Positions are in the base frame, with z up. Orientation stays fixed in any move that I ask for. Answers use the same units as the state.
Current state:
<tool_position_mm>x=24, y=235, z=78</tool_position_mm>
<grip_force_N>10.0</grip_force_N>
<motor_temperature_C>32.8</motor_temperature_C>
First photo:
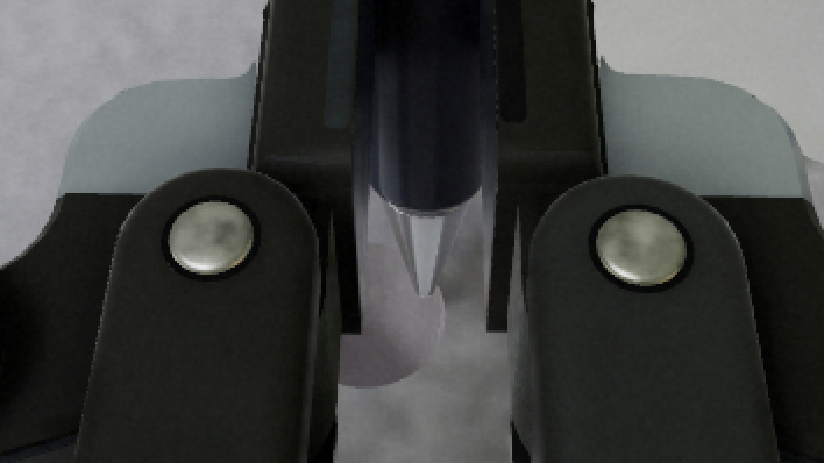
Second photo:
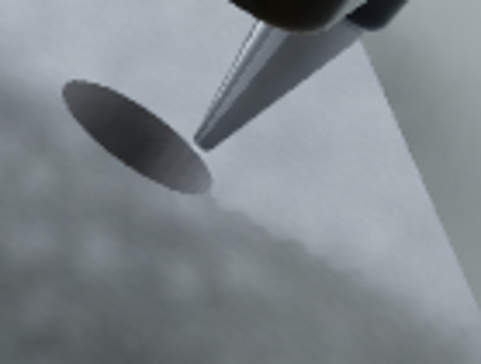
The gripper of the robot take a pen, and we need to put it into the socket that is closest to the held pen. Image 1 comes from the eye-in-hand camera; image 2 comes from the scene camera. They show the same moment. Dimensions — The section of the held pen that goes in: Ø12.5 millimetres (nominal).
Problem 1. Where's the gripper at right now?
x=24, y=235, z=78
